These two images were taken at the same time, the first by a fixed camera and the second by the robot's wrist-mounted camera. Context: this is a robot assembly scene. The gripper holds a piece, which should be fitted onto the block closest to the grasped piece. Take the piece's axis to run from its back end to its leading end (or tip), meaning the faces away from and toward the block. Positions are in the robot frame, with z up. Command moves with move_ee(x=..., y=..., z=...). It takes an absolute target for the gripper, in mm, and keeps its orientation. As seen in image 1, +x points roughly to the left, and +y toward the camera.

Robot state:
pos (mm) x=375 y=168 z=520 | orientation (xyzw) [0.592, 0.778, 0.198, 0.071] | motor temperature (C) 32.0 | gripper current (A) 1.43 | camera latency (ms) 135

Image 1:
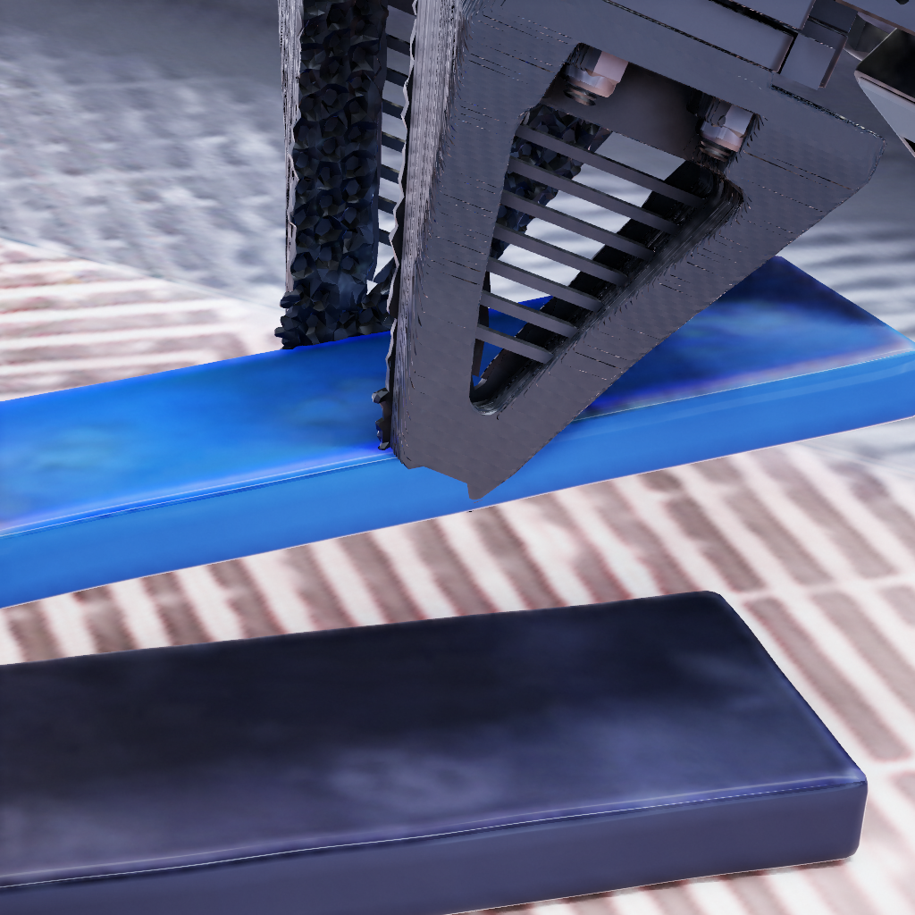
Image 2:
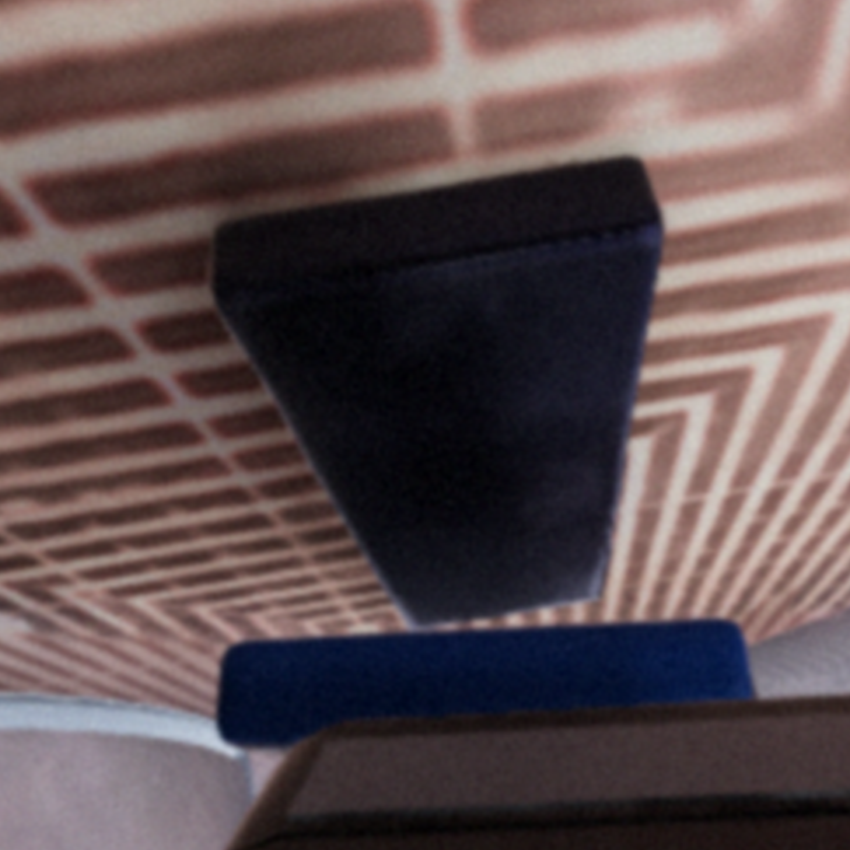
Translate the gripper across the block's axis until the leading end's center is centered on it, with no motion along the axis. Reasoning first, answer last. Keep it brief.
Now at x=375 y=168 z=520
Move by x=4 y=2 z=0
x: 375 + 4 = 379
y: 168 + 2 = 170
z: 520 + 0 = 520
Final answer: move_ee(x=379, y=170, z=520)
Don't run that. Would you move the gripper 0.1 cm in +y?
move_ee(x=375, y=169, z=520)
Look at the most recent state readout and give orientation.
[0.592, 0.778, 0.198, 0.071]
